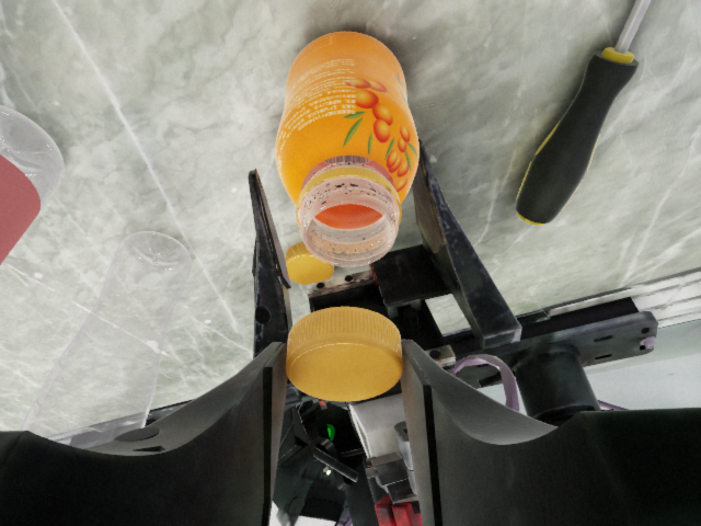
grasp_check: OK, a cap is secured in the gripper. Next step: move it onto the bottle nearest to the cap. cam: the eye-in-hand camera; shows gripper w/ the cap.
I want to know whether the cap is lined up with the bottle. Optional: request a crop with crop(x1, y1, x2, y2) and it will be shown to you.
crop(170, 150, 460, 440)
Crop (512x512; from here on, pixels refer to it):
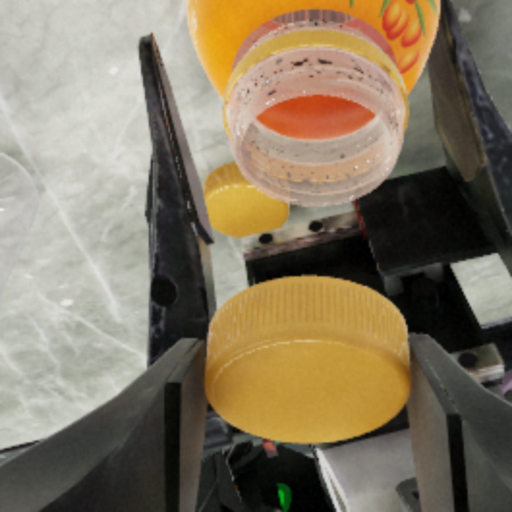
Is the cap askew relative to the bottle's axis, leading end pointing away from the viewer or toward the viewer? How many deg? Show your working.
If it were straight, the cap would be seen about 60° from end-on
It's seen about 55° from end-on
Its tail end leans 60 - 55 = 5° toward the viewer, so its leading end points away from the viewer
Final answer: 5° away
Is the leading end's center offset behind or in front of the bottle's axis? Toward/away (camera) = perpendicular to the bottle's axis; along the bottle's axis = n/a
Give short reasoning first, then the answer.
Leading end at (308, 339), bottle at (316, 153)
Gap along the axis ≈ 30.7 mm
Pushed straight on, it lands at (306, 223)
Its miss has a component of 69.5 px away from the viewer
Scale that way ≈ 3.04 px/mm
Offset = 69.5 / 3.04 = 22.9 mm
Final answer: Behind
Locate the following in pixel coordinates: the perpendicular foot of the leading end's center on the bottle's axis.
(319, 274)
